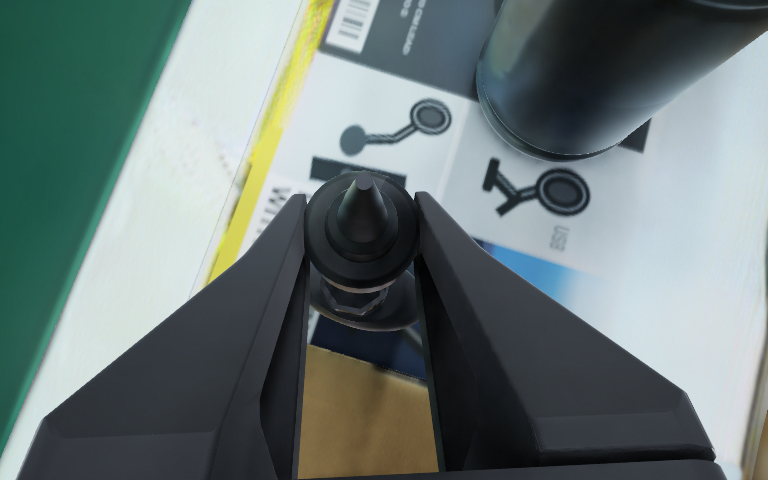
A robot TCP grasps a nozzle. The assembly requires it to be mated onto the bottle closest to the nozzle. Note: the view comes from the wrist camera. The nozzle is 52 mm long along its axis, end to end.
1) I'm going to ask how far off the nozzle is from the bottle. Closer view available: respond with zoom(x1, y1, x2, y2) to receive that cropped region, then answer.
zoom(260, 130, 490, 360)
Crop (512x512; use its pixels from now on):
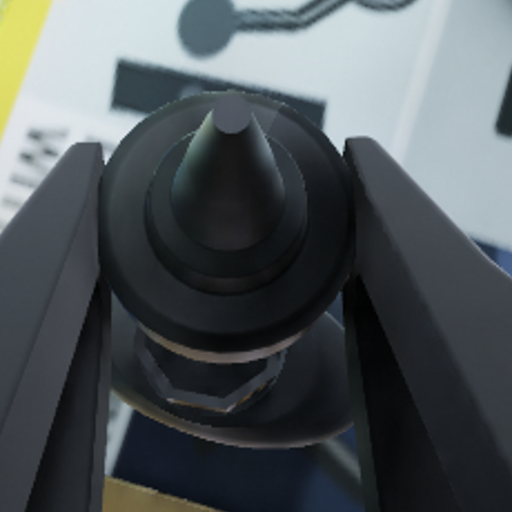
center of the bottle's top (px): (210, 331)
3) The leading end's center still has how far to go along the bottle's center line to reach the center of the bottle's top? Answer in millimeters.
Hard to tell from nearly end-on: roughly 27 to 44 mm. A look from the side would help.
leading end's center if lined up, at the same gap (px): (205, 303)
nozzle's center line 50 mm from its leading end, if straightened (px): (222, 115)
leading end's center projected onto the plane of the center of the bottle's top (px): (227, 282)
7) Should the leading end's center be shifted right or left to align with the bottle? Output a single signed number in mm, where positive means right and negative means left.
-2
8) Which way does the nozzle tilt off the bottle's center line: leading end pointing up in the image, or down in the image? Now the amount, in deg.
up, 1°
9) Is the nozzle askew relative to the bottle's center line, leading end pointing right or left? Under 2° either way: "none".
none
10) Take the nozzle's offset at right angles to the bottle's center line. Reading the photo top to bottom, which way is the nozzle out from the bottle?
Toward the top
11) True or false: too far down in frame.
False
